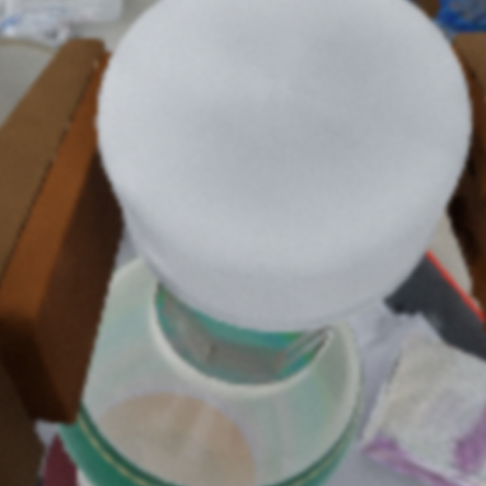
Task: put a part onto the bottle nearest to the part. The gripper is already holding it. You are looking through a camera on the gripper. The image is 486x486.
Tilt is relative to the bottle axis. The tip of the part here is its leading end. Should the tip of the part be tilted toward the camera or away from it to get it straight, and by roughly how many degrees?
Toward the camera, 14°
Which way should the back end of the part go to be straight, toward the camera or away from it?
Away from the camera, by 14°.
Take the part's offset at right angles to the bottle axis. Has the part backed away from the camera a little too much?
No
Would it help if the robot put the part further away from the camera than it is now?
Yes
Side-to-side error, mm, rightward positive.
-1.5 mm
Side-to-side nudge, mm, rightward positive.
1.5 mm
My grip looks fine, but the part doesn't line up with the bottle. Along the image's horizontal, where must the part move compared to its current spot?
To the right of it.
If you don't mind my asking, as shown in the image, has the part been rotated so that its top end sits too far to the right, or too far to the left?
Its top end sits 7° too far to the left.
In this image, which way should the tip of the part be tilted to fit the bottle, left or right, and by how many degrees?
Left, 7 degrees
